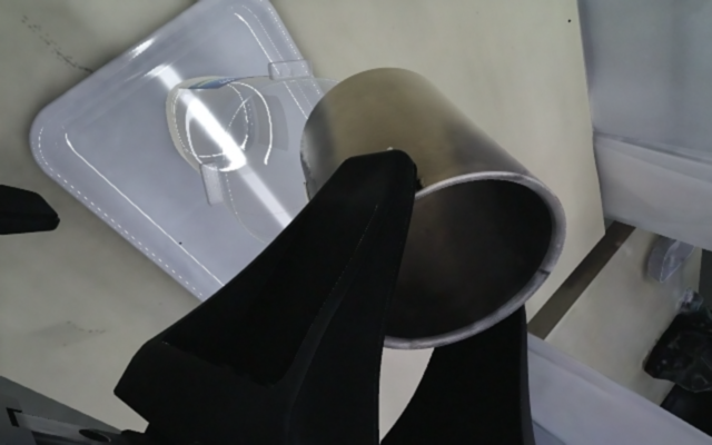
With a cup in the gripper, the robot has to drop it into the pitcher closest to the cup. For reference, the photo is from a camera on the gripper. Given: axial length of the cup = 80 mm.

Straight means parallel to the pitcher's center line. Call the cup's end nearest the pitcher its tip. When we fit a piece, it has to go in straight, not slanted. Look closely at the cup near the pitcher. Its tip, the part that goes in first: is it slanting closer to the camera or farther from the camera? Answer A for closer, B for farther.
B
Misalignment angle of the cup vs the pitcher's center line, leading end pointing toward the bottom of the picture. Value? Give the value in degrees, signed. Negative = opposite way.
-22
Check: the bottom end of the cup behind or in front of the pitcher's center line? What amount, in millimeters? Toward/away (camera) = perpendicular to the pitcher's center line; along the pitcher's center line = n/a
19.4 mm behind
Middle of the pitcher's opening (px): [311, 167]
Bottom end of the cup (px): [378, 147]
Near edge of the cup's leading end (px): [309, 113]
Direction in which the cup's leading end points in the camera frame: [-0.23, -0.61, 0.76]
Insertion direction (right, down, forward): [-0.54, -0.32, 0.78]
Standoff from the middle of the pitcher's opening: 15.9 mm
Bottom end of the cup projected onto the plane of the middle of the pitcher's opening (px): [358, 141]
